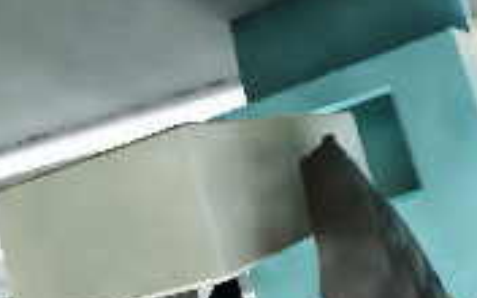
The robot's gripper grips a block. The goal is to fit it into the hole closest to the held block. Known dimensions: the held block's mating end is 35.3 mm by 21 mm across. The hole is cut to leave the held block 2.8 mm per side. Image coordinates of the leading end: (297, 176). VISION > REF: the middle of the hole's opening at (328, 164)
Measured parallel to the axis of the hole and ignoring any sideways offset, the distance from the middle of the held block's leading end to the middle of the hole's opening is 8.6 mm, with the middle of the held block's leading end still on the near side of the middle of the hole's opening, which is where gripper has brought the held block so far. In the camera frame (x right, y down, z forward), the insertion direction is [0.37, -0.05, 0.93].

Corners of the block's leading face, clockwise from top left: (222, 153), (352, 110), (380, 200), (246, 237)
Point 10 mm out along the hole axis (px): (312, 169)
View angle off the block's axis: 24°
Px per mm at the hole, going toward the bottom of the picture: 4.2
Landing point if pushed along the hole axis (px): (312, 171)
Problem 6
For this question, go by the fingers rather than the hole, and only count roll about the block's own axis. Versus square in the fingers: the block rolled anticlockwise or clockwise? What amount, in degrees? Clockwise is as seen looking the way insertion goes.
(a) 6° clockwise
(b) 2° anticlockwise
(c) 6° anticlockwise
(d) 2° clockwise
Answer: a
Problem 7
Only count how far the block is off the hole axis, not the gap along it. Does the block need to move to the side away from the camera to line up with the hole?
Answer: No
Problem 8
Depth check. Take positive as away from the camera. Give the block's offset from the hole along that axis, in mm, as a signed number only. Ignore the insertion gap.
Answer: +4.5
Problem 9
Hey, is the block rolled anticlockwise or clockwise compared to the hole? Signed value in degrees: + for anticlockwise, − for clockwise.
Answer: -1
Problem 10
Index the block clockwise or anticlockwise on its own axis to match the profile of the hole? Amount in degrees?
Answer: 1° anticlockwise
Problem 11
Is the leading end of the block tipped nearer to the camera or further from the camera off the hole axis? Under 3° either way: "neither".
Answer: neither
